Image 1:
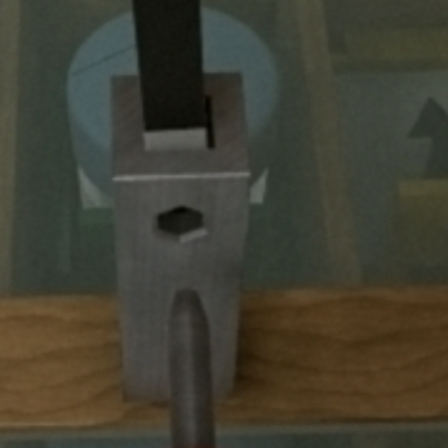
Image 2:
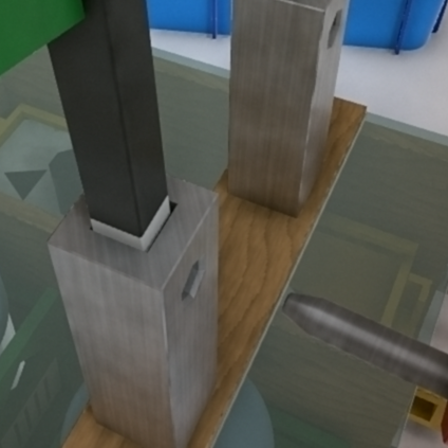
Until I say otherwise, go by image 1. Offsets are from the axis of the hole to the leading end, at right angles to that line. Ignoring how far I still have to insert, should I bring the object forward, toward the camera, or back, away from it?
I should bring it back.
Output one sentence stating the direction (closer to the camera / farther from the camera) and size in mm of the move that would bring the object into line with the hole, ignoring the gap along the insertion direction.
Move it 5.0 mm farther from the camera.
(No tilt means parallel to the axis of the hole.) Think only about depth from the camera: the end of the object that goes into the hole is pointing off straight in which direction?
Toward the camera
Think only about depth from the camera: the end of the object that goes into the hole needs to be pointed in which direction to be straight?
Away from the camera
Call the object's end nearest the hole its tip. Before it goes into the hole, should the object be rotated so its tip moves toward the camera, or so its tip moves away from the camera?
It should be rotated so its tip moves away from the camera.
